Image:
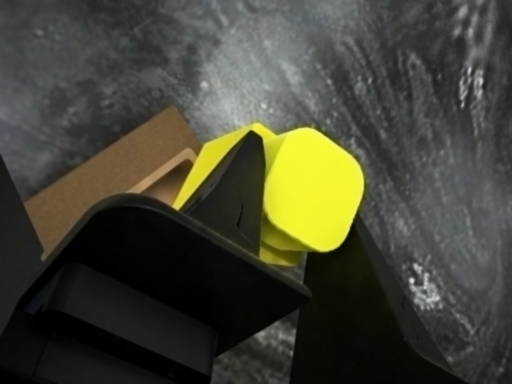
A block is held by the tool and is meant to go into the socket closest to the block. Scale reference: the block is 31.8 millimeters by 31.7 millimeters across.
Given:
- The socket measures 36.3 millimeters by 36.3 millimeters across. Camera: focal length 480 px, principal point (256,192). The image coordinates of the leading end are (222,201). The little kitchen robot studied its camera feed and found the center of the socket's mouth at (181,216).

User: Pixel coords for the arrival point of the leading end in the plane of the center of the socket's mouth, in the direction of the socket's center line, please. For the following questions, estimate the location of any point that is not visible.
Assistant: (189,211)
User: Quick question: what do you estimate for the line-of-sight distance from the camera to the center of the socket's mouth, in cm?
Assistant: 20.3 cm
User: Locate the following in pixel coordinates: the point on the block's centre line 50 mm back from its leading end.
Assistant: (300,191)
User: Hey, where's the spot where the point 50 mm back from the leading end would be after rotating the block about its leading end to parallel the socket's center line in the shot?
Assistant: (299,180)
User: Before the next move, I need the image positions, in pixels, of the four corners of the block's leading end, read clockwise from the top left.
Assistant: (205,141), (273,185), (239,261), (165,220)
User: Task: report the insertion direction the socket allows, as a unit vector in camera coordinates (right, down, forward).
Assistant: [-0.48, 0.14, 0.87]
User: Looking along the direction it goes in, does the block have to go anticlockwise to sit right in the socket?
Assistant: No
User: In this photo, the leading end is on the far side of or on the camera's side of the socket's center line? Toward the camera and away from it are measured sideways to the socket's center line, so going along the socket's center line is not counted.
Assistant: Far side
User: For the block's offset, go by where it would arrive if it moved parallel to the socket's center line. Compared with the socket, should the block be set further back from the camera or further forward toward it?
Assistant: Further forward
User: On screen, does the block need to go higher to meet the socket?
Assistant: No
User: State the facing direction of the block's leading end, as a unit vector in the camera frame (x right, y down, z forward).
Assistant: [-0.48, 0.07, 0.87]
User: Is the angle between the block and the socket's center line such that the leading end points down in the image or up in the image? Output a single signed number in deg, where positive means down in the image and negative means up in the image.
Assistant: -3
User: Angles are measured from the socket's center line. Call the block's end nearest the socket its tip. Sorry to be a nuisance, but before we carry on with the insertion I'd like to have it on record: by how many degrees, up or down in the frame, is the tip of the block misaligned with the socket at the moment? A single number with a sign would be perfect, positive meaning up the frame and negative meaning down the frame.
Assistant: +3°
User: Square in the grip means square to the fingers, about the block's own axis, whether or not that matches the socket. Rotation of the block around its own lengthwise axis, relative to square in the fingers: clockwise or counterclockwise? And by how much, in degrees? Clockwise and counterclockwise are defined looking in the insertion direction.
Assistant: Counterclockwise, 1°
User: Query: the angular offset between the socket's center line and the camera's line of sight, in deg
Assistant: 21°
